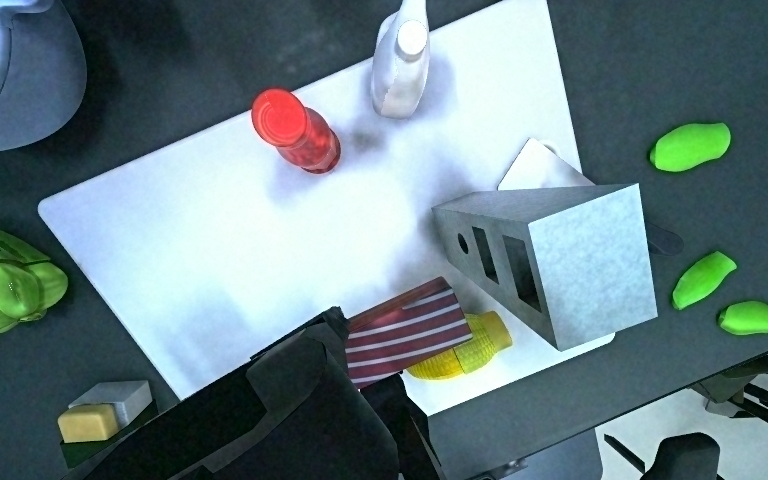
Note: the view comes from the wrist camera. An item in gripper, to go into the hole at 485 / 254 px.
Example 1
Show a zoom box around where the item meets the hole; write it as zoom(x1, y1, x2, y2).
zoom(330, 110, 680, 460)
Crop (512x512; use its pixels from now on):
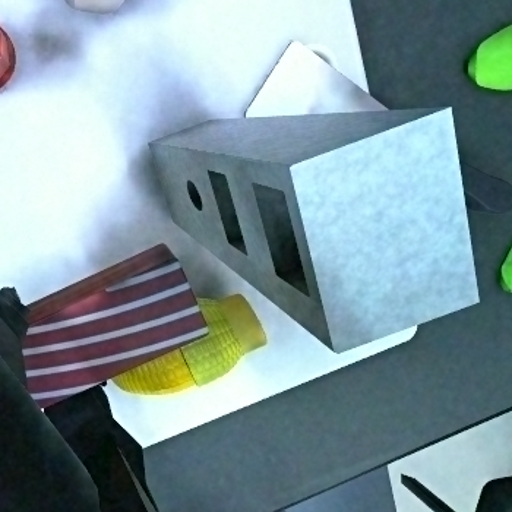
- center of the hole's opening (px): [226, 211]
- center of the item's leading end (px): [187, 286]
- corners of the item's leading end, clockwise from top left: [164, 240], [177, 256], [212, 334], [196, 311]
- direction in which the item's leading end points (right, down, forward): [0.90, -0.43, -0.05]
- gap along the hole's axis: 21.1 mm
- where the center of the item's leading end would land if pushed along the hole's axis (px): [259, 259]
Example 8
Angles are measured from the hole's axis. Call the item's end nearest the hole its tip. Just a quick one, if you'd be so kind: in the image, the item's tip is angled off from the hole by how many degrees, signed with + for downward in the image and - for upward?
-4°
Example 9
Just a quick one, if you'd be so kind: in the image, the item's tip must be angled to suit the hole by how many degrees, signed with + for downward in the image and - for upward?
+4°
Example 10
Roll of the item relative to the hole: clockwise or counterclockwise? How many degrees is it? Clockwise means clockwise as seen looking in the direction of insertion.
1 deg clockwise
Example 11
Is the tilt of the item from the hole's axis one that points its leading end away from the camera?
no
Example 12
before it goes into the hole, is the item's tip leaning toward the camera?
yes
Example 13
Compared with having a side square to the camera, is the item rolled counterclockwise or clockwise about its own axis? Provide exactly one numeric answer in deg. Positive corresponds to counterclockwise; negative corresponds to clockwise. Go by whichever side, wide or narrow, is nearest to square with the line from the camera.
-33
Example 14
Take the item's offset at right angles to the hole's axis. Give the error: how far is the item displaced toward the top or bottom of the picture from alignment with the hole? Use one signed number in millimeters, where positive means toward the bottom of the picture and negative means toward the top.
+15.8 mm
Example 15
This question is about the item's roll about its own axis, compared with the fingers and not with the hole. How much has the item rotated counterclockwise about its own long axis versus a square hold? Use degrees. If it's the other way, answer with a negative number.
0
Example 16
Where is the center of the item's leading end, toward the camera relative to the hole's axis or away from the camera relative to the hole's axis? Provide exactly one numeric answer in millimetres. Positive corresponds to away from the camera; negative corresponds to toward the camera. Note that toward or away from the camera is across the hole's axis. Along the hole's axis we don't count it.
-6.4
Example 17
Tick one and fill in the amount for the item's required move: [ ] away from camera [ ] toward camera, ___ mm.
Away from camera, 6.4 mm
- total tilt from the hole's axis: 6 deg
